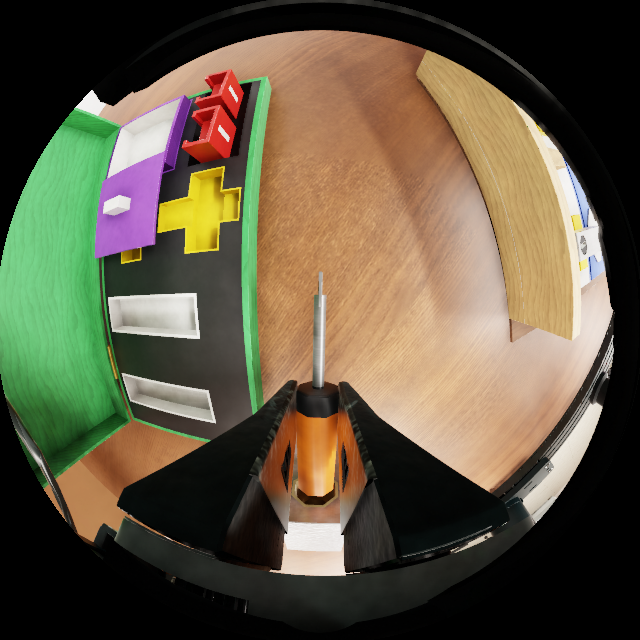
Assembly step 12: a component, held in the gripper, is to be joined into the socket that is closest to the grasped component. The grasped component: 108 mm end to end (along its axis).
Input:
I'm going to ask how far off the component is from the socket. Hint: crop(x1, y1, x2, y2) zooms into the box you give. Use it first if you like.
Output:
crop(260, 390, 390, 520)
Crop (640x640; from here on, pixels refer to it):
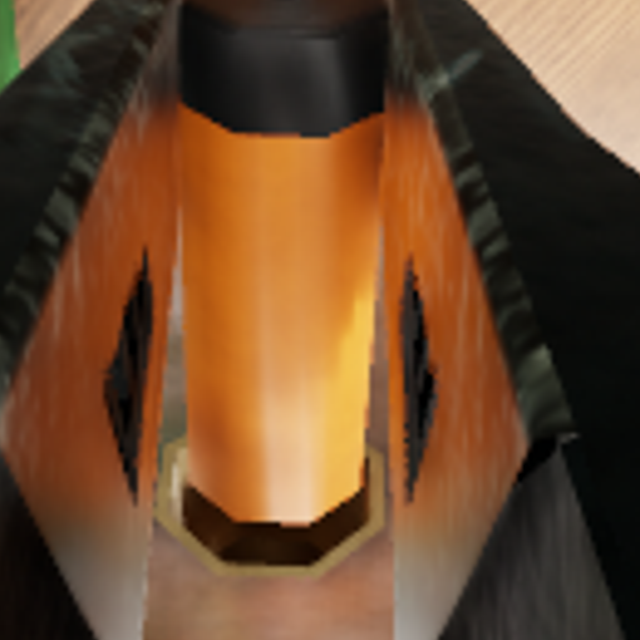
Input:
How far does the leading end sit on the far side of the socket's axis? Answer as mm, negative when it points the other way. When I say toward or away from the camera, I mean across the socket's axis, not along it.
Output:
+1
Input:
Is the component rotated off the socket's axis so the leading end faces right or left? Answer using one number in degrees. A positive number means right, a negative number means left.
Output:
-0.5
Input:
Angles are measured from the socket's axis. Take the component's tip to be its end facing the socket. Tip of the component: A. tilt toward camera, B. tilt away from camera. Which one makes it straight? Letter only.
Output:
B
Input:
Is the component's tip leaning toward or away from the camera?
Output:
It's leaning toward the camera.
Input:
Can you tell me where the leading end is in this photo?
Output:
(275, 470)
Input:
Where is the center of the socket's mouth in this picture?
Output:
(271, 487)
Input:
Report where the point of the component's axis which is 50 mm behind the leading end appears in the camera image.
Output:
(284, 88)
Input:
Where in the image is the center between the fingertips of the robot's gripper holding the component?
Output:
(286, 5)
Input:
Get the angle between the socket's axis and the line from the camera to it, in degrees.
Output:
34.3 degrees
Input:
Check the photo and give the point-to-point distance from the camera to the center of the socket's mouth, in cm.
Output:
13.3 cm
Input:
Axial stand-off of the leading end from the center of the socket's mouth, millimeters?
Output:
2 mm
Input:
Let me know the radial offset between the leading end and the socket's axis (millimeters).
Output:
1 mm
